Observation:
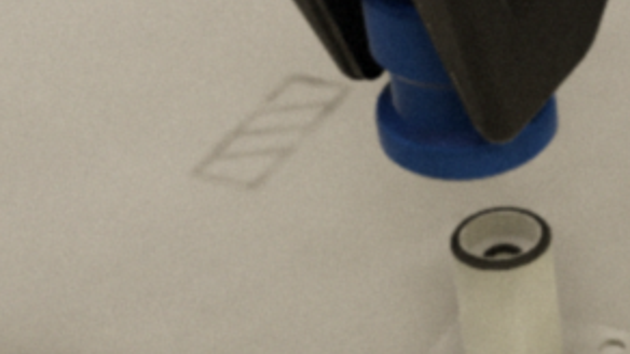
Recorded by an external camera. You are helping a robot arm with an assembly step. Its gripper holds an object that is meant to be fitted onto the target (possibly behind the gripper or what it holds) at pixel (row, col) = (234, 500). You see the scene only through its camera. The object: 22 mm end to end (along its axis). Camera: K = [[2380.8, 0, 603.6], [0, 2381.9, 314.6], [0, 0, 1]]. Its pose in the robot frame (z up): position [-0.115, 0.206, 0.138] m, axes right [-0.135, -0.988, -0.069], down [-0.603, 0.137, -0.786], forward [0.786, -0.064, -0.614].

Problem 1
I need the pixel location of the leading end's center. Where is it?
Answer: [468, 132]
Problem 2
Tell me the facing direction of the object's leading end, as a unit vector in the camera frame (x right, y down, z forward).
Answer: [0.06, 0.78, 0.62]
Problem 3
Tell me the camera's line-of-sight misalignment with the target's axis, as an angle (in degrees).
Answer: 54.3°
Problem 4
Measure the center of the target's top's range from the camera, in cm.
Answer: 19.7 cm
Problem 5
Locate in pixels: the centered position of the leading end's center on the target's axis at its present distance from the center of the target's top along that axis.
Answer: [489, 147]
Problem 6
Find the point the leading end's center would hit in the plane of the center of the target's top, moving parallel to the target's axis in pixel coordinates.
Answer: [479, 218]
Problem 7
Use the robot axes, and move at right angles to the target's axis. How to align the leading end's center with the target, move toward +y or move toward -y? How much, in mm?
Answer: -y, 1 mm
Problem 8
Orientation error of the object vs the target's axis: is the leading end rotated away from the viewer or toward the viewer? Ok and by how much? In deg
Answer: away, 0.5°
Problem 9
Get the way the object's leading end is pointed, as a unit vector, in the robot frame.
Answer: [0.01, 0.00, -1.00]
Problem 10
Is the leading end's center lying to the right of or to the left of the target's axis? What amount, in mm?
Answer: left, 2 mm
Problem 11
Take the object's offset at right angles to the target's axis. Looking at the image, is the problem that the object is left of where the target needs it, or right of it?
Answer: It's left of it.
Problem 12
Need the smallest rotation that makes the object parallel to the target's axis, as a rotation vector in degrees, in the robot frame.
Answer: [0, 0, 0]
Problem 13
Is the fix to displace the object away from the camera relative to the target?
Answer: No
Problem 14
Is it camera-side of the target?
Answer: No.
